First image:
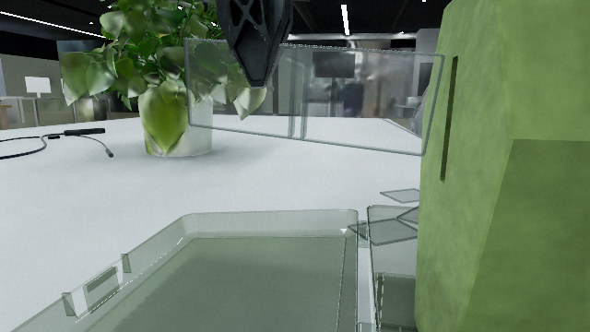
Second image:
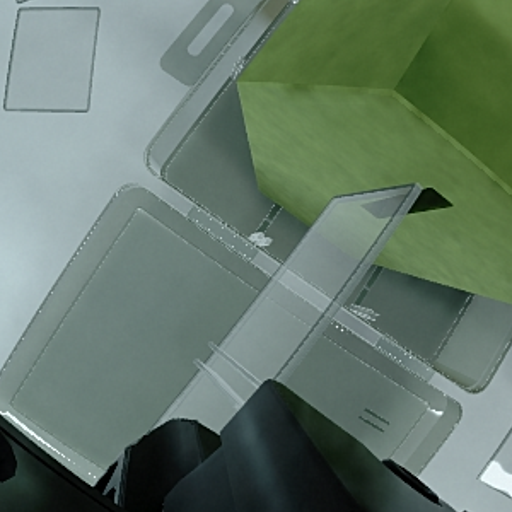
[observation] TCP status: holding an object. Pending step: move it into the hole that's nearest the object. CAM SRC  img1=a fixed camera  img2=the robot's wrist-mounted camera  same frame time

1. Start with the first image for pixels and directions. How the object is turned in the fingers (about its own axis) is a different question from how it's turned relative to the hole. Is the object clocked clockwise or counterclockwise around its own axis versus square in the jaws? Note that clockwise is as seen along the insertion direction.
clockwise

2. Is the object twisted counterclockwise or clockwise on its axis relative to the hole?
clockwise

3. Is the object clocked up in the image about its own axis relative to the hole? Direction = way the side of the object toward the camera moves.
no

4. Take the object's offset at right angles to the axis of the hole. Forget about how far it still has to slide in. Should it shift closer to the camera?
Yes

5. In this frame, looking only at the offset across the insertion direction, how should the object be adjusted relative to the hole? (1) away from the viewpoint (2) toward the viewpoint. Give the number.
2

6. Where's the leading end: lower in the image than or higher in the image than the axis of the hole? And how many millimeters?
5 mm higher

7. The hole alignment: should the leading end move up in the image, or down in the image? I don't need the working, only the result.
down

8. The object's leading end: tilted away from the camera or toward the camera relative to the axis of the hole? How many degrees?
4 degrees toward

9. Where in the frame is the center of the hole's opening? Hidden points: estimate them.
(448, 121)

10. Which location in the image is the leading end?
(434, 107)

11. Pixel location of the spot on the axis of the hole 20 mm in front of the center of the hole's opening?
(391, 120)

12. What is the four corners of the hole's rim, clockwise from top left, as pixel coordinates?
(452, 57), (458, 55), (444, 184), (439, 179)

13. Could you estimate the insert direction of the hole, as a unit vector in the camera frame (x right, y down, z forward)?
[0.98, 0.05, -0.18]

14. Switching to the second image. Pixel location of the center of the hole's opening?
(400, 205)

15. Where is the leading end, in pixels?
(372, 192)

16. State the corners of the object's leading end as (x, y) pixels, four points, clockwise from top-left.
(332, 196), (417, 182), (423, 188), (337, 200)

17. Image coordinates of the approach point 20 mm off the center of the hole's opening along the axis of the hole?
(359, 271)

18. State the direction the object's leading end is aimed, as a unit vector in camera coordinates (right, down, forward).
[0.61, -0.76, 0.23]

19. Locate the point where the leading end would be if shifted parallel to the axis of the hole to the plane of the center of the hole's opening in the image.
(379, 181)

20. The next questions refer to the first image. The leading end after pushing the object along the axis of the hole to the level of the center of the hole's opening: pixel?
(443, 108)

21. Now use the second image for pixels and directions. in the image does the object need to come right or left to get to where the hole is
right
